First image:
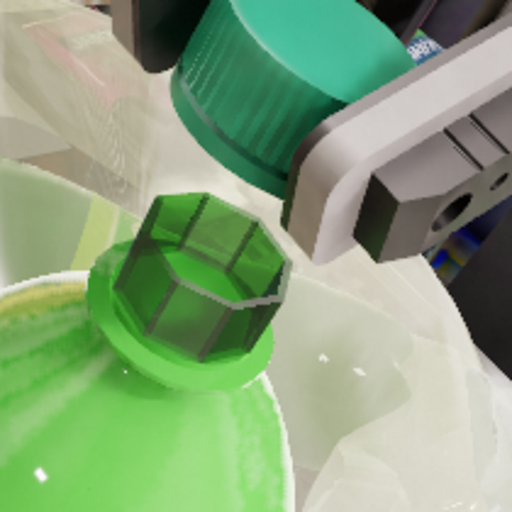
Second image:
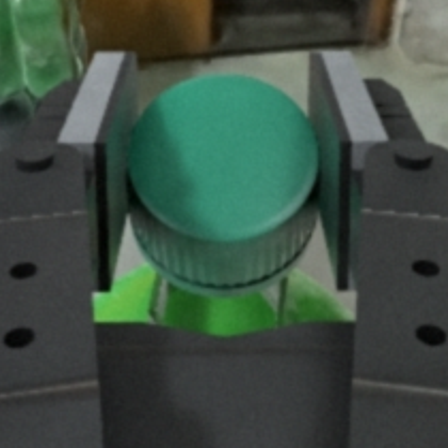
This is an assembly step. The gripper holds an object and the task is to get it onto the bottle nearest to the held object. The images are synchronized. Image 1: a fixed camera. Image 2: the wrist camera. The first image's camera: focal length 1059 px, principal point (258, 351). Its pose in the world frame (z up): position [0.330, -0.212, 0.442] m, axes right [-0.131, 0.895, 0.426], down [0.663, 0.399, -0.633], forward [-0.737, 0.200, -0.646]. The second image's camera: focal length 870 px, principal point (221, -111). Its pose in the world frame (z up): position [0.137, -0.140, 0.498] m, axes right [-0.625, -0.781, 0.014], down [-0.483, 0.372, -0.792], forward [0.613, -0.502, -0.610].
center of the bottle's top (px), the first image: (219, 247)
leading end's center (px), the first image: (272, 129)
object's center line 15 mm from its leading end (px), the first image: (327, 41)
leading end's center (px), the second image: (223, 204)
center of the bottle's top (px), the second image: (219, 293)
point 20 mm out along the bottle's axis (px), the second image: (220, 233)
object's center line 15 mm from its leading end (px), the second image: (223, 152)
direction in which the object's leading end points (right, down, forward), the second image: [0.00, 0.77, 0.64]
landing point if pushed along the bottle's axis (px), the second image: (221, 278)
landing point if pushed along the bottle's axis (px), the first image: (204, 249)
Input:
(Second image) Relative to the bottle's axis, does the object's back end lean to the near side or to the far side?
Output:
near side
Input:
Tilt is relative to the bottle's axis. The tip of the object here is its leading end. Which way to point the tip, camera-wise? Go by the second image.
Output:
Toward the camera.
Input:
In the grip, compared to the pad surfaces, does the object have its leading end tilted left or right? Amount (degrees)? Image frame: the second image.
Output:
0°
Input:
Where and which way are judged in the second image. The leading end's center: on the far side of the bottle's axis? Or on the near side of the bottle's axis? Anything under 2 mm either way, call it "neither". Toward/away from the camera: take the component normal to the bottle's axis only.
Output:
far side
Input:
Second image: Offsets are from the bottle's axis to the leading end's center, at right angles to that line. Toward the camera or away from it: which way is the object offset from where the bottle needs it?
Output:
Away
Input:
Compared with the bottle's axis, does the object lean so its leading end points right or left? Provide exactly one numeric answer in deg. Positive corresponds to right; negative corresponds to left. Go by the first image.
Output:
-2
